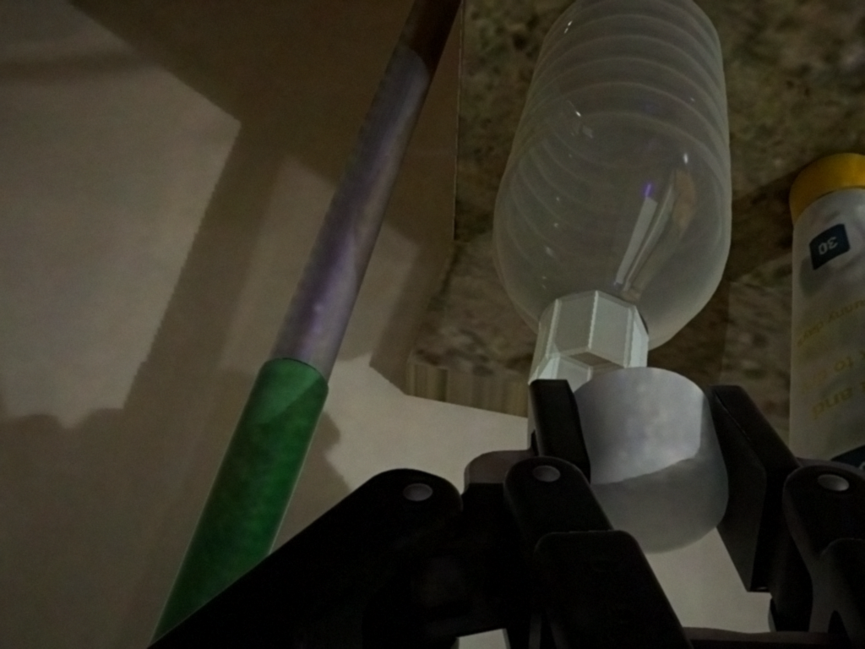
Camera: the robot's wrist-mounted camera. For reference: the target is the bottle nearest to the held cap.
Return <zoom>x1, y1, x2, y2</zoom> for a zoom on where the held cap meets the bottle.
<zoom>410, 180, 790, 560</zoom>
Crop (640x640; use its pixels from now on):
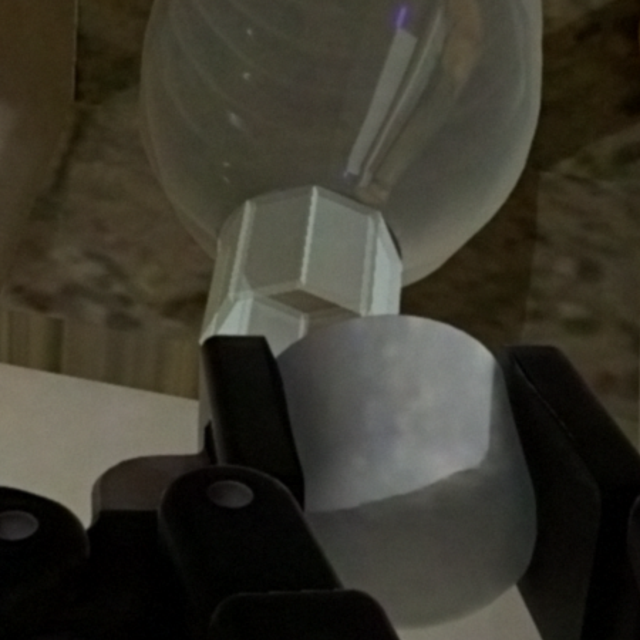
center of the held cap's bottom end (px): [378, 407]
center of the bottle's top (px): [295, 352]
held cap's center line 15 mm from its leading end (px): [397, 507]
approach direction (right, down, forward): [0.23, -0.64, 0.74]
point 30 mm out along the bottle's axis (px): [267, 548]
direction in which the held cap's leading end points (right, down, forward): [0.05, -0.62, 0.78]
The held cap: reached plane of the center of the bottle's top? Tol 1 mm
no
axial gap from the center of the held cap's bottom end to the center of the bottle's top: 9.5 mm
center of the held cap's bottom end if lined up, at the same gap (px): [287, 408]
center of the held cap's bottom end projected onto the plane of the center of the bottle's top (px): [382, 349]
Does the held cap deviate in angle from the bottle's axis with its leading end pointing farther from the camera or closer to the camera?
farther
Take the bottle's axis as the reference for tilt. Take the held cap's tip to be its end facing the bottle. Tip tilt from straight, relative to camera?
2° away from the camera.
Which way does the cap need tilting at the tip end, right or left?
Right
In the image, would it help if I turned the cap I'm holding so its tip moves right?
Yes
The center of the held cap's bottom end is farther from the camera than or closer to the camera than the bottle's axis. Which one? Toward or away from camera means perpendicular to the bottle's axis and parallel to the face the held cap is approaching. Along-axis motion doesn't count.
closer
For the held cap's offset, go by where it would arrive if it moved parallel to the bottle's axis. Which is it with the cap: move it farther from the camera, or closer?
Move it farther from the camera, 2.2 mm.
